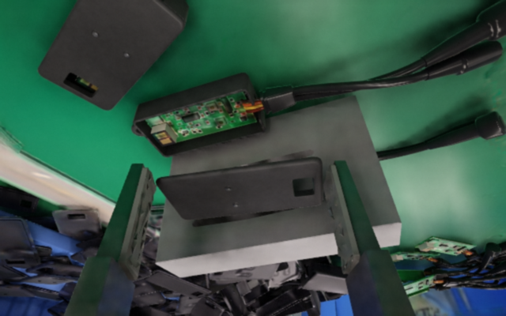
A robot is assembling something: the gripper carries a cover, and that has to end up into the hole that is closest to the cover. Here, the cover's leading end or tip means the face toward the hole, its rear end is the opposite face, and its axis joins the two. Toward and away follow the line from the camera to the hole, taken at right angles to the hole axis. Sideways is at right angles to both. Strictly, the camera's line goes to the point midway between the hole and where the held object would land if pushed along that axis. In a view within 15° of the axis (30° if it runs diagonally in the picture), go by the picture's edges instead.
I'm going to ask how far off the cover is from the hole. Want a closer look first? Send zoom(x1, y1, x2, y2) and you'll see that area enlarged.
zoom(100, 26, 390, 316)
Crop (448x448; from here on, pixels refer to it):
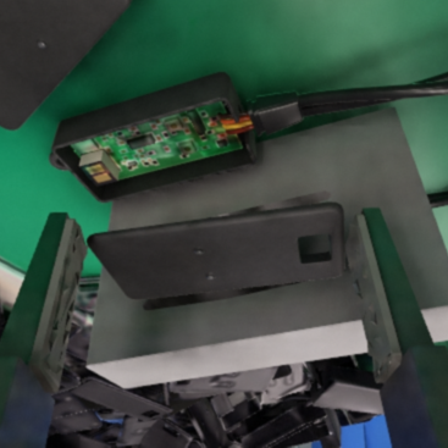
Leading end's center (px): [234, 288]
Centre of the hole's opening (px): [239, 288]
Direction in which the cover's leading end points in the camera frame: [0.18, 0.62, 0.76]
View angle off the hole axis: 32.4°
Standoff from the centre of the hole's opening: 0.007 m
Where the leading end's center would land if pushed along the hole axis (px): [240, 297]
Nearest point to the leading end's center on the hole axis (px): [232, 279]
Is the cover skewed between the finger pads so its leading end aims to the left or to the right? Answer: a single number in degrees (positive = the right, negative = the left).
+11.6
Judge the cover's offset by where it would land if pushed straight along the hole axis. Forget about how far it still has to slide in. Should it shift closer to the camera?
No
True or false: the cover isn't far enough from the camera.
True
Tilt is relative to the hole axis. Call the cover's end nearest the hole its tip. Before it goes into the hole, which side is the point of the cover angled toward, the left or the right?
It's angled toward the left.
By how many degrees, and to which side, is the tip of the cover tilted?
7.9° to the left
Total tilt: 8.4°
